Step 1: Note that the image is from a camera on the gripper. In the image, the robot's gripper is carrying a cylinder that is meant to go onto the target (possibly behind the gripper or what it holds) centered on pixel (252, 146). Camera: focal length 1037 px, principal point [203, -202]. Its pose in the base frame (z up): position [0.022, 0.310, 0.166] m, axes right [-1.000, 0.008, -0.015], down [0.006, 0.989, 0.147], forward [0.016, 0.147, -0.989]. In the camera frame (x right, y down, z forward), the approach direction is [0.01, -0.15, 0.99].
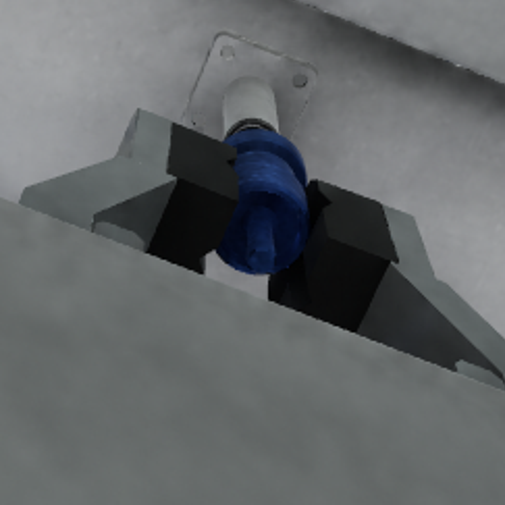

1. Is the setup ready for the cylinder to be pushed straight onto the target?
Not yet. Shift the cylinder 3.3 mm toward the camera. Then slide it straight on.
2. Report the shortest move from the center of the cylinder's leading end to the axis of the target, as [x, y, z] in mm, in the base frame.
[0.5, -3.3, 0.0]
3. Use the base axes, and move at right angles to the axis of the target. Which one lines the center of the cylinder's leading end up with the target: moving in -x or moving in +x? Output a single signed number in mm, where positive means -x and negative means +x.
-0.5
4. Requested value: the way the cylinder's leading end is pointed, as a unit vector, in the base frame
[0.00, 0.00, -1.00]
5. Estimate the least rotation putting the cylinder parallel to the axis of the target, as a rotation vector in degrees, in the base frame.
[0, 0, 0]
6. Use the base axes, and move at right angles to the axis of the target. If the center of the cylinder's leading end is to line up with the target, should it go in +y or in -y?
-y
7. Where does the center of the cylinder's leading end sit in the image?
[255, 173]
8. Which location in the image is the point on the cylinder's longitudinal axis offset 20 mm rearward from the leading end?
[261, 253]
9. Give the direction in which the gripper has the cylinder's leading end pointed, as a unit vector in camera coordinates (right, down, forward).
[0.01, -0.15, 0.99]
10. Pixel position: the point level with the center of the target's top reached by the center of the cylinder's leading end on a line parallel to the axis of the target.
[255, 168]
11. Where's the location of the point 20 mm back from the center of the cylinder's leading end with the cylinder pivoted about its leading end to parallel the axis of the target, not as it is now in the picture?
[261, 253]
